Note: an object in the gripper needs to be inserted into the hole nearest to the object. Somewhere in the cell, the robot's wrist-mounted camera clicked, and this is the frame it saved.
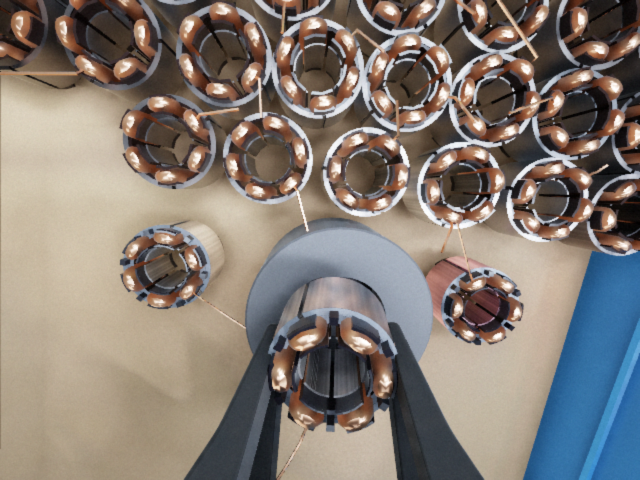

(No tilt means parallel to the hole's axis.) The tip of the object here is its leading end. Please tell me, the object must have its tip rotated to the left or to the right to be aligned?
To the left.

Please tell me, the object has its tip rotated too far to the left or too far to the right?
Too far to the right.

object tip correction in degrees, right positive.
-6.7

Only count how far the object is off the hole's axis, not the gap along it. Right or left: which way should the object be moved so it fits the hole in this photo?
right

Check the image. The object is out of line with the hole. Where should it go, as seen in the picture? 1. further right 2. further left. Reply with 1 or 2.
1

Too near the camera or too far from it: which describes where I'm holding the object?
Too near the camera.

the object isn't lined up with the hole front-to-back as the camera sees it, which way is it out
forward, toward the camera

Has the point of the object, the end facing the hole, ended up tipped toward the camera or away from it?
Toward the camera
